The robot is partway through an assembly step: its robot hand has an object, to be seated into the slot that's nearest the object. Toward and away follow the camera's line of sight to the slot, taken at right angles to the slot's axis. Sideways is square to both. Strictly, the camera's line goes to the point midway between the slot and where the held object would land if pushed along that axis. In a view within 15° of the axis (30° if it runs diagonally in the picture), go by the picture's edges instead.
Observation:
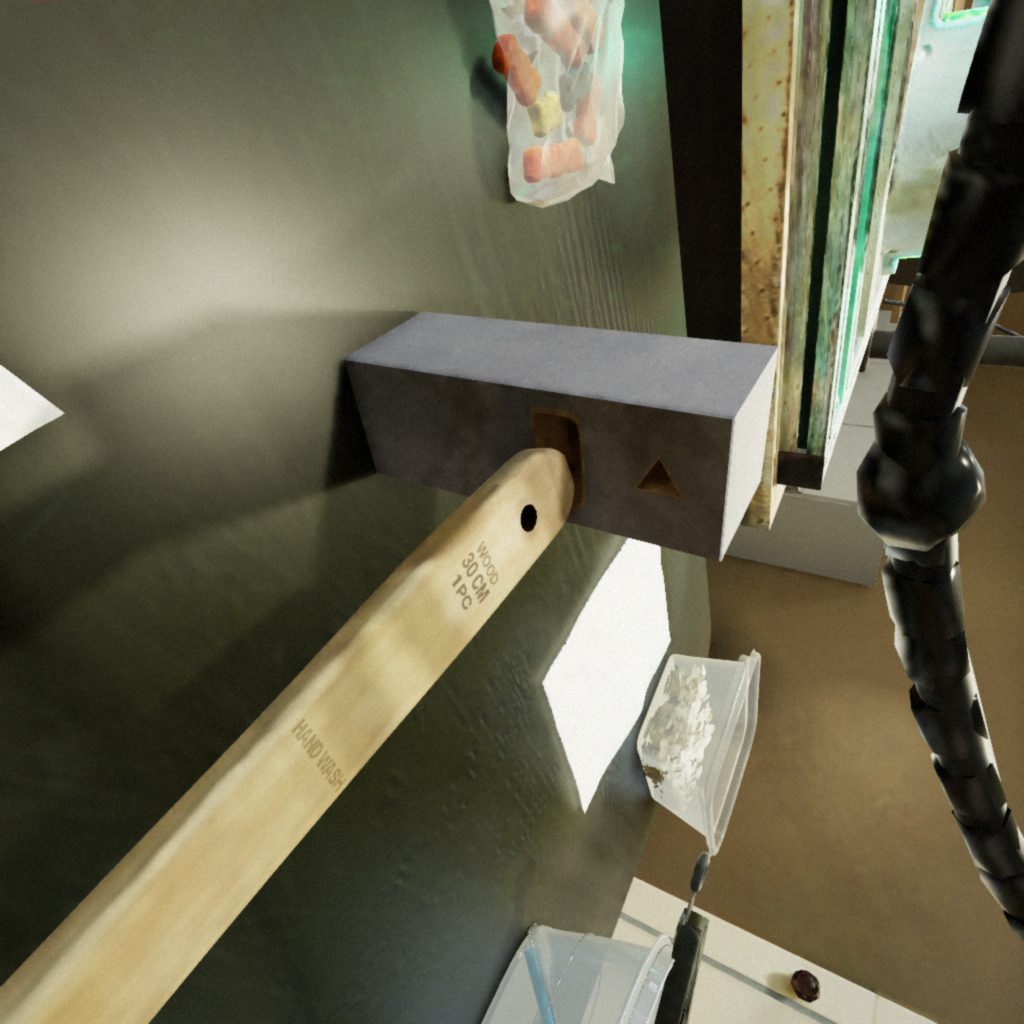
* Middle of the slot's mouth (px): [558, 460]
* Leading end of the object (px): [559, 468]
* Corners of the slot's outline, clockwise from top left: [532, 411], [578, 419], [584, 506], [541, 496]
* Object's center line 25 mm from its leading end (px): [510, 526]
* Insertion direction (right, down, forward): [0.51, -0.56, 0.65]
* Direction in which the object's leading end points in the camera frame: [0.50, -0.57, 0.65]
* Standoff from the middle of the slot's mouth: 5.1 mm
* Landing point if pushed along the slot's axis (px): [568, 458]
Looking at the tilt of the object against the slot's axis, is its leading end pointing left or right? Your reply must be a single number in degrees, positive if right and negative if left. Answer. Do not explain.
-1
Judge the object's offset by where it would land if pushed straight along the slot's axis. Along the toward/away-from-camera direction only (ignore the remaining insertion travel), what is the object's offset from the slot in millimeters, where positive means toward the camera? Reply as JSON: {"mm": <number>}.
{"mm": 2.7}
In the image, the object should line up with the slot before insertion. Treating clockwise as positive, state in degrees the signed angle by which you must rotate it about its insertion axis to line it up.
+13°
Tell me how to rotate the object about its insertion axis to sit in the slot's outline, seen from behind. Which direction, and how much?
Clockwise, 13 degrees
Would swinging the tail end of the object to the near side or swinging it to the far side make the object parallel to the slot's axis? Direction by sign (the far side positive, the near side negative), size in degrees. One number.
-1
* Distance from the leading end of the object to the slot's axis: 3.1 mm
